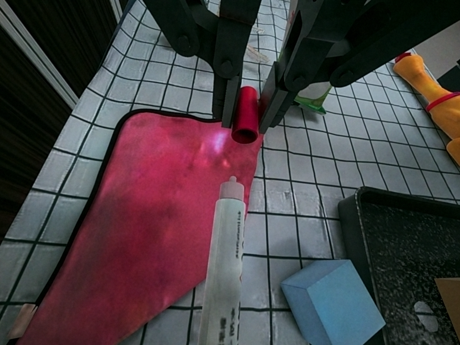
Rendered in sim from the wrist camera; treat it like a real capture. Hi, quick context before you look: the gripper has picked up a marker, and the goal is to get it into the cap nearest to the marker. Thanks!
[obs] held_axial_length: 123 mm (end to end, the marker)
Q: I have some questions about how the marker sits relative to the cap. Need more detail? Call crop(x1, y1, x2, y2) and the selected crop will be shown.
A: crop(140, 80, 350, 290)
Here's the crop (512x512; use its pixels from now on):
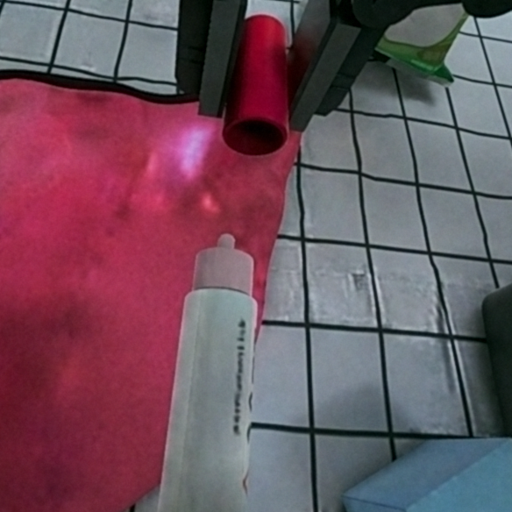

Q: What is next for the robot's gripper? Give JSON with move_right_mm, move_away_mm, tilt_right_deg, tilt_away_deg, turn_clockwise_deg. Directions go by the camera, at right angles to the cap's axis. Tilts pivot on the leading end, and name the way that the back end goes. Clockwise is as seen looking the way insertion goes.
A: {"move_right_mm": 4.9, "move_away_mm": -1.9, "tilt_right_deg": 0, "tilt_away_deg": 1, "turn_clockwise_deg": 0}

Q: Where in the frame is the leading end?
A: (227, 234)

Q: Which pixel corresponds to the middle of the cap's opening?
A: (254, 138)

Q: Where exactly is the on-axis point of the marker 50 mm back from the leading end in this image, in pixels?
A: (203, 492)

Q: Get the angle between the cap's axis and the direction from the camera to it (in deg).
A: 53°

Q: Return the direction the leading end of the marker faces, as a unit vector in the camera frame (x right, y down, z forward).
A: [0.09, -0.89, 0.45]

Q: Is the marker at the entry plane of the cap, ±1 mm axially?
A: no

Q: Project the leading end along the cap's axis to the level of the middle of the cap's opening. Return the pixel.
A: (234, 141)

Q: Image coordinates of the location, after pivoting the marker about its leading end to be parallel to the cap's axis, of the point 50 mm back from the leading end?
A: (206, 492)

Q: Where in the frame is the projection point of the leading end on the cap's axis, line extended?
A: (249, 232)
